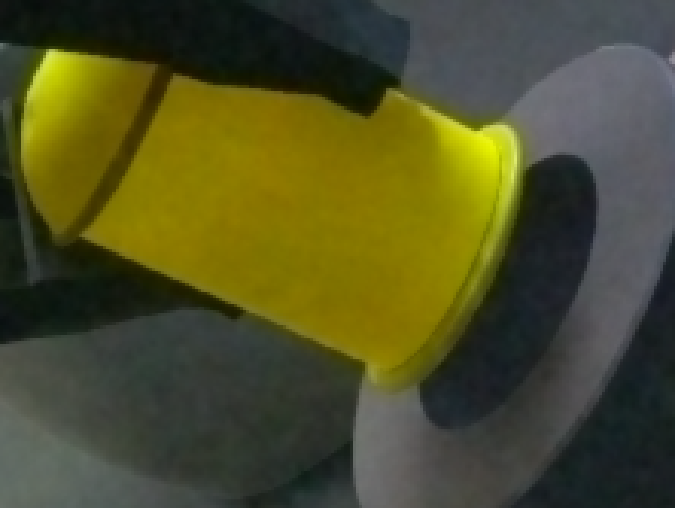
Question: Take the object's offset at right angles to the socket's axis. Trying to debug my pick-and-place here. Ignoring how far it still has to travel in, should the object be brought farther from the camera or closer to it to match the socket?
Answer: Farther
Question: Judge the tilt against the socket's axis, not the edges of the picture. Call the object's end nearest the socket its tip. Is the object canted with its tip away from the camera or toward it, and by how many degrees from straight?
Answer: Tip toward the camera, 5°
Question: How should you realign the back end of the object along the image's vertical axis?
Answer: Tilt it up
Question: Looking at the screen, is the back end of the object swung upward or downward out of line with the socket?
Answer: downward
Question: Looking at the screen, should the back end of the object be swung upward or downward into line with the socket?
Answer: upward
